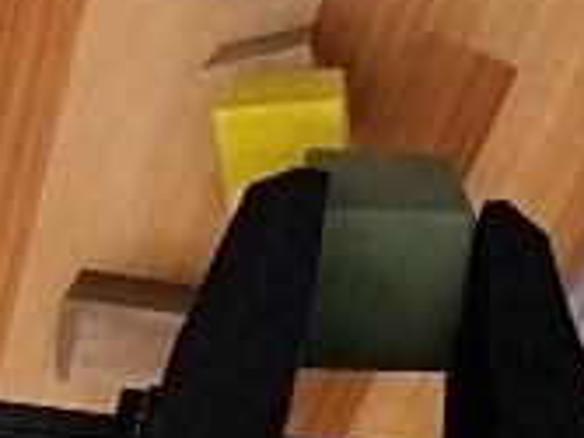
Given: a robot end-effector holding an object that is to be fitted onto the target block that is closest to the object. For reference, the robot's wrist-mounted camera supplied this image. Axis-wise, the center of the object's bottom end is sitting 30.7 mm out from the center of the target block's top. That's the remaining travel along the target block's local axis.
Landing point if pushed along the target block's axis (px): [370, 164]
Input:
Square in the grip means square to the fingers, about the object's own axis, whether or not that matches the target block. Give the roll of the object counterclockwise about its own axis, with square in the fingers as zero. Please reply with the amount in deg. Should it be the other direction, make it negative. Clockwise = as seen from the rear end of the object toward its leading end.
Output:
+7
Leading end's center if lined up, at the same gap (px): [273, 225]
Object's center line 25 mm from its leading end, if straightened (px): [380, 290]
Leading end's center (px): [374, 222]
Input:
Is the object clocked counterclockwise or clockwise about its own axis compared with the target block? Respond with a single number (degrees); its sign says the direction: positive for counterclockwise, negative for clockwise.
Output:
-8
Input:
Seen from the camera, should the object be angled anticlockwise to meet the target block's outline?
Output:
Yes
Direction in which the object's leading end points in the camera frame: [-0.03, -0.42, 0.91]
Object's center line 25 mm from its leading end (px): [379, 289]
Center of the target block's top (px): [285, 167]
